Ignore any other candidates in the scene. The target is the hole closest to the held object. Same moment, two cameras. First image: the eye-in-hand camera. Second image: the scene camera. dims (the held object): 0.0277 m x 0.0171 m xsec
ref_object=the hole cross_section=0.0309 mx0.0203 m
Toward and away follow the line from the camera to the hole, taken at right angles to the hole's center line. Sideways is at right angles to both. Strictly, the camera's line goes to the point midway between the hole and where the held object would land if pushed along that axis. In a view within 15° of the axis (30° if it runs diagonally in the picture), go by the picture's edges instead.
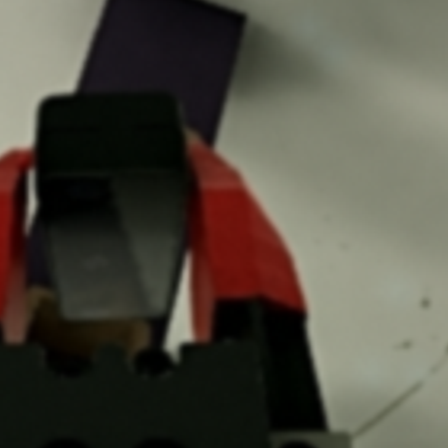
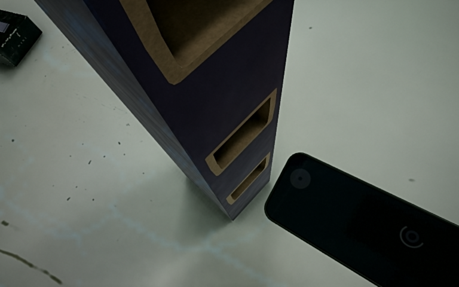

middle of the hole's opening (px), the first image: (79, 344)
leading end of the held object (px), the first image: (112, 289)
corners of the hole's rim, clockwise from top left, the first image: (35, 293), (142, 328), (124, 395), (14, 360)
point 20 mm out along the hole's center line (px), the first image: (92, 318)
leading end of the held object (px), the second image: (280, 182)
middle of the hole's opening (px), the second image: (244, 136)
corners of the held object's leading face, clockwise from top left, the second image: (292, 150), (297, 158), (270, 209), (260, 210)
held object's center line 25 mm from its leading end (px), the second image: (342, 215)
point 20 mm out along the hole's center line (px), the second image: (283, 168)
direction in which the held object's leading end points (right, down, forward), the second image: [-0.81, -0.42, 0.40]
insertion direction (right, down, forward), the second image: [-0.72, -0.61, 0.34]
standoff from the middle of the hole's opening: 21 mm
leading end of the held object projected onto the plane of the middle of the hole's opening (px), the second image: (240, 149)
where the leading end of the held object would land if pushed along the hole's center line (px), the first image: (97, 319)
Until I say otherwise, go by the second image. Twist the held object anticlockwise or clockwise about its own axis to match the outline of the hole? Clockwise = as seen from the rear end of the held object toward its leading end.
clockwise
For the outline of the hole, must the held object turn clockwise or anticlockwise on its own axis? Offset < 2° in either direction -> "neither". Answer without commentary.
clockwise
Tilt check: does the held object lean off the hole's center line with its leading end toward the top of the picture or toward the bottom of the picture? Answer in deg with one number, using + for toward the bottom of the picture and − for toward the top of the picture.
12
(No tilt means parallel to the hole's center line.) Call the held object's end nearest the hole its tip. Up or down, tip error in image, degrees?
Down 12°
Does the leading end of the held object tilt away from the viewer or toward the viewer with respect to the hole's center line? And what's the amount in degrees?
4° away
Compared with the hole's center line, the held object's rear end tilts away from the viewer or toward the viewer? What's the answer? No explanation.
toward
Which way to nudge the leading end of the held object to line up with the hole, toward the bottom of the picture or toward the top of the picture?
up
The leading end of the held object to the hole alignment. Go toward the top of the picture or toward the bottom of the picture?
up
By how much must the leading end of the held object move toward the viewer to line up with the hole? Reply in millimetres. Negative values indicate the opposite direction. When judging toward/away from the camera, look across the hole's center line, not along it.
8
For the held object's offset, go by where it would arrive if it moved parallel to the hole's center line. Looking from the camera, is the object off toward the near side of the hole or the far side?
Far side
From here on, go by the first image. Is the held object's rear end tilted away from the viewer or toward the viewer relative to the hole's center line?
toward
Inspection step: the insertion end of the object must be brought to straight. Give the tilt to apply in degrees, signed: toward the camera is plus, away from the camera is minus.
9°
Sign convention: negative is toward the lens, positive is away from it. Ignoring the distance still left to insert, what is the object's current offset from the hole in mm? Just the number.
9
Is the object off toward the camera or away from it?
away
